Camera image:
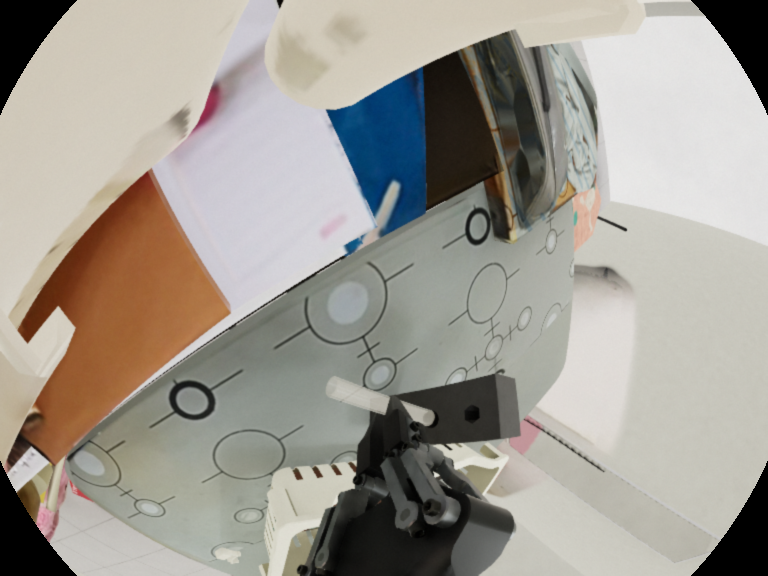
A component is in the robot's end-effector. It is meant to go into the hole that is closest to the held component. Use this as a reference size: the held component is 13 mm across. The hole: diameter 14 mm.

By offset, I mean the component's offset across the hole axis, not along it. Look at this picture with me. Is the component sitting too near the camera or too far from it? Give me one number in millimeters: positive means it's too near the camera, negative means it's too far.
-1.9 mm

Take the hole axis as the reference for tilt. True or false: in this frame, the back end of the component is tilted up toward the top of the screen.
True
